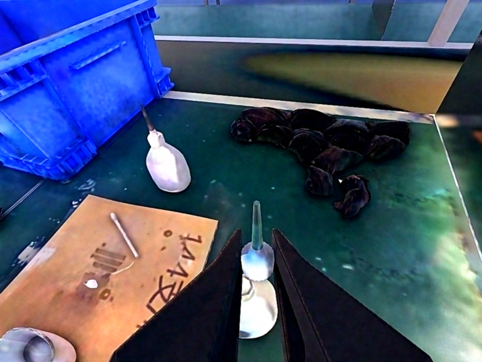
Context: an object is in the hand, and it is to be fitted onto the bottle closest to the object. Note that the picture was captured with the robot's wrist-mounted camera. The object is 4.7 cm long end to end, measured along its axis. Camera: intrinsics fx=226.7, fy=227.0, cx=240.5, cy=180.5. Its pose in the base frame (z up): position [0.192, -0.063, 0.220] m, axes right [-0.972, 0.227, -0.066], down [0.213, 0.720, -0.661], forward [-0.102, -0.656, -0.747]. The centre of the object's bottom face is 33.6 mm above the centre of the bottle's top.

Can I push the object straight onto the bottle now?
No. Swing the object's back end 6 degrees toward the camera, pivoting on its leading end. Move the object 9.3 mm left and 1.5 mm away from the camera. Then slide it straight on.
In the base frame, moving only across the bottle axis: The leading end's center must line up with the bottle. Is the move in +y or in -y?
-y
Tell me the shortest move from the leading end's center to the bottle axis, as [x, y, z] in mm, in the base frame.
[9.0, -2.8, 0.0]
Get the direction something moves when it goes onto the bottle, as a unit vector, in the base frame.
[0.00, 0.00, -1.00]
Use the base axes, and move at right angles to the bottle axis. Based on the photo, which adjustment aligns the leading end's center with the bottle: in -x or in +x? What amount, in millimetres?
+x, 9.0 mm
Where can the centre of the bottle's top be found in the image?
(242, 285)
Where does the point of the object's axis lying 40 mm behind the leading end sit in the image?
(256, 214)
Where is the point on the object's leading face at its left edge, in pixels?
(241, 266)
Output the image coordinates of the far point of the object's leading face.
(255, 250)
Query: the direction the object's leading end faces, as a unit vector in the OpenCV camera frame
[0.06, 0.73, 0.68]
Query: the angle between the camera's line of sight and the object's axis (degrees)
27 degrees
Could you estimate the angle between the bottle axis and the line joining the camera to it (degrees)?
17 degrees
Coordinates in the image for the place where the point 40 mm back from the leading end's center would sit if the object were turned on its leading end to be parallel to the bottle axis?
(256, 223)
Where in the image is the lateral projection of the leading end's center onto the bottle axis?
(238, 264)
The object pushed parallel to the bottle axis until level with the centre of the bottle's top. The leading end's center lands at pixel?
(258, 286)
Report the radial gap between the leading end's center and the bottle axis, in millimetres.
9.5 mm
